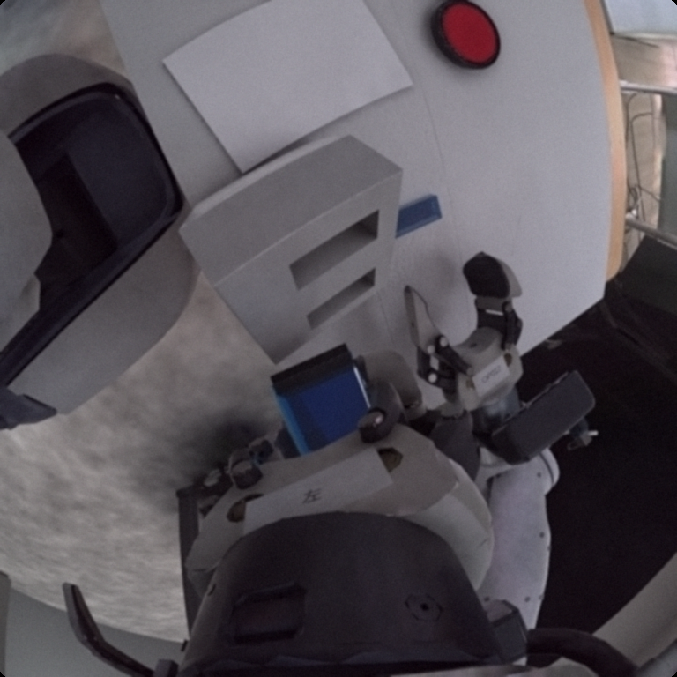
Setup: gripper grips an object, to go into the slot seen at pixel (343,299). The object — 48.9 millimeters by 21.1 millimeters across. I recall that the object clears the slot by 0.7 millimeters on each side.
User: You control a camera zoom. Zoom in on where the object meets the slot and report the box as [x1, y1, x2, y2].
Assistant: [120, 150, 410, 440]
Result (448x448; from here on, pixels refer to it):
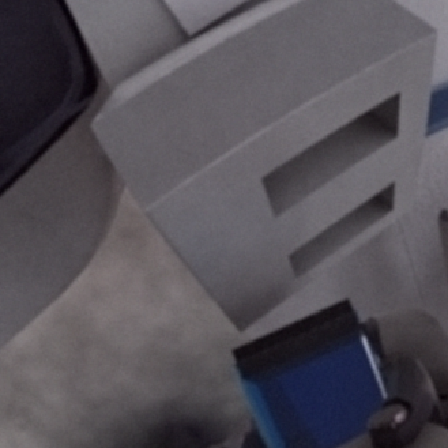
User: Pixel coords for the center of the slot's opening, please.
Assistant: (344, 230)
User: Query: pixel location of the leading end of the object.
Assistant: (293, 328)
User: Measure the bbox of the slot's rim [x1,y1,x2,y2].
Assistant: [287, 180, 395, 279]
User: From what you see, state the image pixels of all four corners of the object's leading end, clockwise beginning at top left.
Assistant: (230, 348), (347, 295), (353, 308), (245, 356)
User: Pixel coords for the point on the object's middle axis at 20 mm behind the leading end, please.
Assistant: (313, 376)
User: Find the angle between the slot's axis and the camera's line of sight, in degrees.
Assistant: 67
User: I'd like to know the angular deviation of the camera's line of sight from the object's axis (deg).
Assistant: 73
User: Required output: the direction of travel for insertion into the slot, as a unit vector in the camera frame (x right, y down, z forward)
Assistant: [-0.61, -0.73, 0.32]
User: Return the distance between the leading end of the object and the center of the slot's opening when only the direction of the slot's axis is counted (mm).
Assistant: 18
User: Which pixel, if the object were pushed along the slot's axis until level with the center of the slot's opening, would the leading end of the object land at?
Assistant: (267, 293)
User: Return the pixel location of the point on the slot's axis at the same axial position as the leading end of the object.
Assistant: (373, 262)
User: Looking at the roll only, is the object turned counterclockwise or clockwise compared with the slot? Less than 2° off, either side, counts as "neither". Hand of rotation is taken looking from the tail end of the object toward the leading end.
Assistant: counterclockwise
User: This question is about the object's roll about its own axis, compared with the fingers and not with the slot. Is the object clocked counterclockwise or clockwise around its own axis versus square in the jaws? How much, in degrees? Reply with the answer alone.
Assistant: 1° clockwise
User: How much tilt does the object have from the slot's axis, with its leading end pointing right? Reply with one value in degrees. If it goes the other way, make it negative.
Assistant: 15
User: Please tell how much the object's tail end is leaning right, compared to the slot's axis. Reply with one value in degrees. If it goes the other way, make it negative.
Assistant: -15
